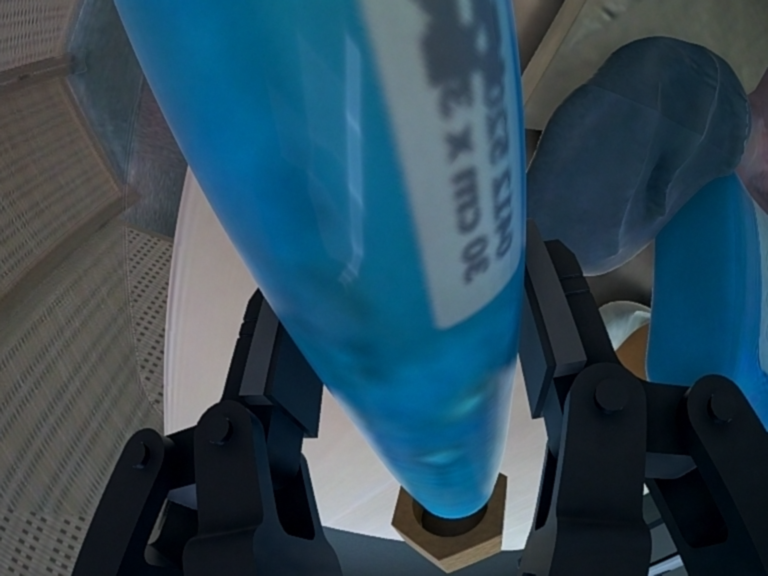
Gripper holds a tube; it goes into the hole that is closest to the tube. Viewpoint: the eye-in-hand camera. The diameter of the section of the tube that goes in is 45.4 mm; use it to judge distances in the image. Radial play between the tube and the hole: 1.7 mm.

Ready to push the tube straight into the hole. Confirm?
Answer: Not yet. Tilt the tube's tail end 10° away from the viewer, pivoting on its leading end. Shift the tube 5.9 mm to the left and 5.7 mm away from the viewer. Then push it straight in.
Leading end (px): (454,479)
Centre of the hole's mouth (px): (450,501)
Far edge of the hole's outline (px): (441,470)
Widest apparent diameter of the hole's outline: 77 px
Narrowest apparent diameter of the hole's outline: 67 px
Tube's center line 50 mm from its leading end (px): (447,452)
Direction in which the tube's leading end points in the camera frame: [0.22, 0.67, 0.71]
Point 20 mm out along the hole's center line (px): (446,490)
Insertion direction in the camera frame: [0.24, 0.78, 0.58]
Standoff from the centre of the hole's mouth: 45.2 mm
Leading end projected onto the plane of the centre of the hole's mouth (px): (461,506)
